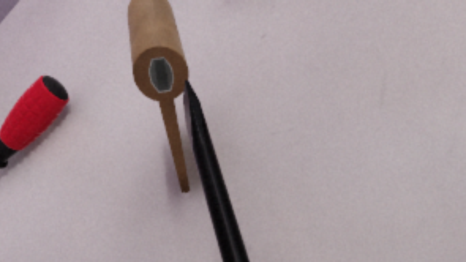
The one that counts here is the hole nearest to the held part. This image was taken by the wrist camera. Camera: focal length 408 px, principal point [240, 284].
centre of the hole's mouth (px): [161, 75]
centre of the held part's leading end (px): [185, 89]
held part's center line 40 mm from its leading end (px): [223, 217]
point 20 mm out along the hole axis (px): [168, 111]
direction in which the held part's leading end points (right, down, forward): [-0.24, -0.83, 0.50]
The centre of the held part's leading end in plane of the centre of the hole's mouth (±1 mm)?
no
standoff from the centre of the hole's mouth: 27 mm
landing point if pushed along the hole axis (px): [173, 40]
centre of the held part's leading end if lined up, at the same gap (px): [170, 127]
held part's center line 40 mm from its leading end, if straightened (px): [212, 201]
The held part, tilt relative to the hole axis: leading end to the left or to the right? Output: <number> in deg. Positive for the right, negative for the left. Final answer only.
-2
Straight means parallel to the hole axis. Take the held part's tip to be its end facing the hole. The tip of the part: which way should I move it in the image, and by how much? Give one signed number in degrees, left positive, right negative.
-2°
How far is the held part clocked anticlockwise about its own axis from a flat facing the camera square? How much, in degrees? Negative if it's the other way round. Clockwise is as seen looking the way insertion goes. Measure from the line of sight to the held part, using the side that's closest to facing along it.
-22
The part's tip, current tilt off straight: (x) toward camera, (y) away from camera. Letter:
x
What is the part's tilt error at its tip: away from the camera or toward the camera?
The tip is off by 6° toward the camera.
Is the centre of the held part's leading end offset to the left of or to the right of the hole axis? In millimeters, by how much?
right, 5 mm
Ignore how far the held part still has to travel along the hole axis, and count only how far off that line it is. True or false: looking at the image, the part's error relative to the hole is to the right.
True
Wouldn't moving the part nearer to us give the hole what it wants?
No
